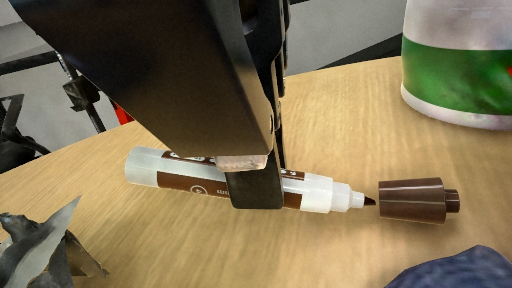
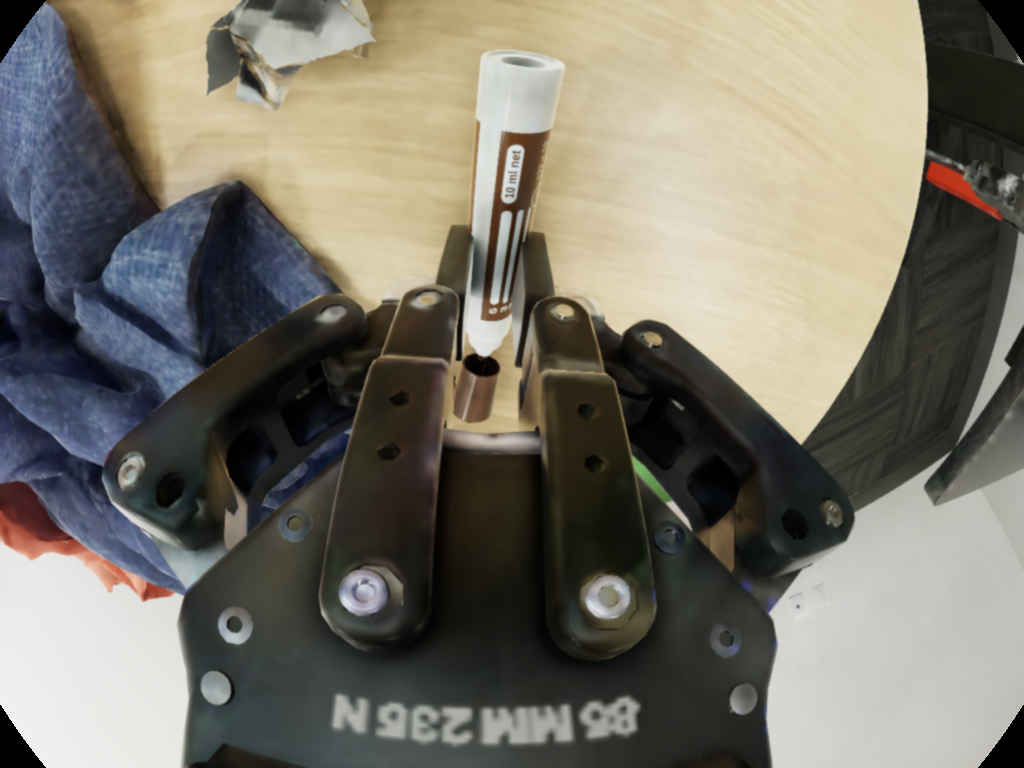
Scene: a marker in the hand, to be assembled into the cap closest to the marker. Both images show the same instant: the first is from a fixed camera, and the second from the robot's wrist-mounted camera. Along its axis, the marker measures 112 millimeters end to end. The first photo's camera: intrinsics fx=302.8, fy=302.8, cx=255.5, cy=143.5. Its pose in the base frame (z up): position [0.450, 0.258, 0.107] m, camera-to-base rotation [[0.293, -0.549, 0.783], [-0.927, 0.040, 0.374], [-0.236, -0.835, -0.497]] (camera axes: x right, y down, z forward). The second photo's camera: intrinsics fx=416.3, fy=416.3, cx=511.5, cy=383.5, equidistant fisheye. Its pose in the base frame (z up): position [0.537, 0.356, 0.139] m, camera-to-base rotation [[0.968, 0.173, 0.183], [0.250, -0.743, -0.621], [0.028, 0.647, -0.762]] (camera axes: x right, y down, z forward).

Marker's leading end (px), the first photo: (377, 203)
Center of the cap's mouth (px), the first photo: (379, 199)
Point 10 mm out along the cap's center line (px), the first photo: (354, 198)
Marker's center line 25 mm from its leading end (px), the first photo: (319, 194)
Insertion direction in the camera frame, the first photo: [0.93, -0.04, -0.38]
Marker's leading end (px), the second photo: (483, 358)
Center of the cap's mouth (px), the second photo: (481, 364)
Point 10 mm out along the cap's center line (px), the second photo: (487, 344)
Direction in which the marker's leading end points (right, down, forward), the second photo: [-0.12, 0.53, 0.84]
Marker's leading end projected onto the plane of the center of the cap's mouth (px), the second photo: (483, 360)
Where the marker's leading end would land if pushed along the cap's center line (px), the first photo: (379, 203)
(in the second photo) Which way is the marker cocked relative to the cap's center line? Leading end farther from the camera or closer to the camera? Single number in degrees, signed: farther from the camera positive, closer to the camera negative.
18
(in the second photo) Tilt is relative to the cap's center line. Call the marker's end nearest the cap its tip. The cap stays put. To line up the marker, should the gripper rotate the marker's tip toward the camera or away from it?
Rotate the tip 18° toward the camera.
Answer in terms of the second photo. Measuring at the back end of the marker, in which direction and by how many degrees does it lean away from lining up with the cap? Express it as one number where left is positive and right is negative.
+5°
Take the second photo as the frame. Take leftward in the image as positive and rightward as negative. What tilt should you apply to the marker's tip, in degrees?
5°
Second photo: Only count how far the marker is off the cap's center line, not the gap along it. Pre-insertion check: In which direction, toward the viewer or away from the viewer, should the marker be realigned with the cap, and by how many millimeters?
Toward the viewer, 3.0 mm
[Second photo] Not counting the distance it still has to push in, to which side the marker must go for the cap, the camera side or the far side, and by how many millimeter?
To the camera side, 3.0 mm.
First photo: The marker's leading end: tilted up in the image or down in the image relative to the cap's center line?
Down
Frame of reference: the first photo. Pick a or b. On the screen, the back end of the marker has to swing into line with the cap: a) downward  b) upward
a
